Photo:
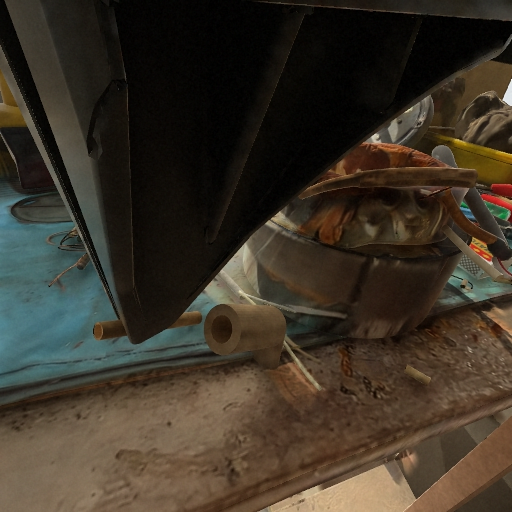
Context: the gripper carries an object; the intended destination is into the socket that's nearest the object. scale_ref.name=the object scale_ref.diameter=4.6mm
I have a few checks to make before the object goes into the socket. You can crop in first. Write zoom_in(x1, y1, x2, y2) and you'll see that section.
zoom_in(150, 270, 250, 370)
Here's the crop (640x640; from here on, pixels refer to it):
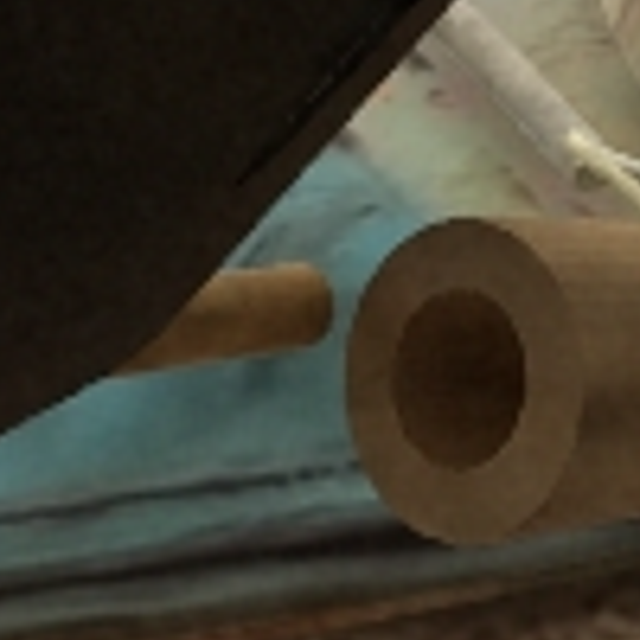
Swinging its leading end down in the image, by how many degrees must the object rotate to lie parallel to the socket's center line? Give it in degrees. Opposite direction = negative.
4.8
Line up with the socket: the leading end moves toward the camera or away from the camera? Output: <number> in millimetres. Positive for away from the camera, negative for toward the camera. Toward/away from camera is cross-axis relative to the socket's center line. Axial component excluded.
-9.8
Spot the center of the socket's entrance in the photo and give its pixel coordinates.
x=457, y=378
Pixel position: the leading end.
x=304, y=305
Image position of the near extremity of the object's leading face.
x=334, y=303
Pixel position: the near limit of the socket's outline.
x=527, y=376
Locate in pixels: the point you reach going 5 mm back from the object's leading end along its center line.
x=238, y=314
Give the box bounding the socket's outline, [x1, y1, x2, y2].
[392, 288, 526, 469]
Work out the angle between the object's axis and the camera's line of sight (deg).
44.0°
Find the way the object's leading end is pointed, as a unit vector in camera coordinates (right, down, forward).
[0.54, 0.08, 0.84]
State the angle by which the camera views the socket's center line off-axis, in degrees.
41.4°
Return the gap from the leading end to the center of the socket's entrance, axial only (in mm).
1.6 mm
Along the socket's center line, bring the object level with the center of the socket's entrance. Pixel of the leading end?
x=325, y=305
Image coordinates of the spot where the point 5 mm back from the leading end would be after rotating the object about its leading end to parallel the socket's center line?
x=236, y=306
